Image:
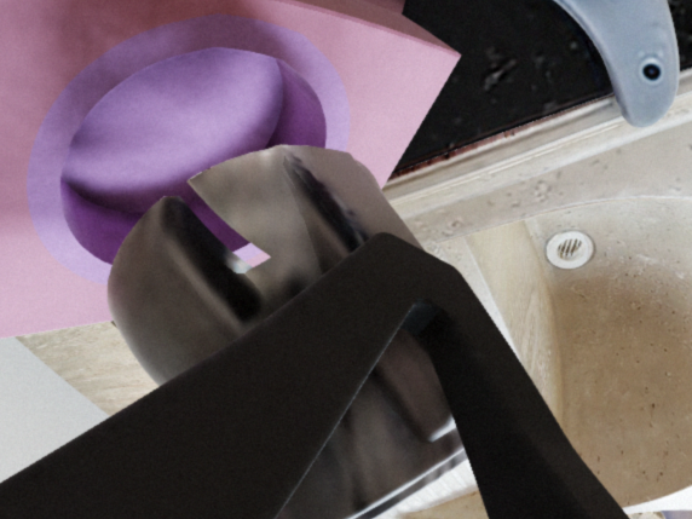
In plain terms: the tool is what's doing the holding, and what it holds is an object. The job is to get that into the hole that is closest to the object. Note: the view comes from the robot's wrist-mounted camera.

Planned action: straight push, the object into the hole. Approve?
Not yet. Move the object 4 mm toward the camera. Then push it straight in.

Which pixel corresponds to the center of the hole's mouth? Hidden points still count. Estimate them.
(204, 175)

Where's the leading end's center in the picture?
(254, 261)

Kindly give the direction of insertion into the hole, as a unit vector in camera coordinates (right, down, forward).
[-0.46, -0.73, 0.50]

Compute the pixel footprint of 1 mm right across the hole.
4.1

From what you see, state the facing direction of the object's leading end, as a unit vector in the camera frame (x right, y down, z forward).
[-0.46, -0.73, 0.51]

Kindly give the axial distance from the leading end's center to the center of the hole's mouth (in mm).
26 mm

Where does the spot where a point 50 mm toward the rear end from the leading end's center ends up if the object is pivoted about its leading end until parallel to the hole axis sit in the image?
(378, 468)

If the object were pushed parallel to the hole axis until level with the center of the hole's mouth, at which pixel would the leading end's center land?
(210, 186)
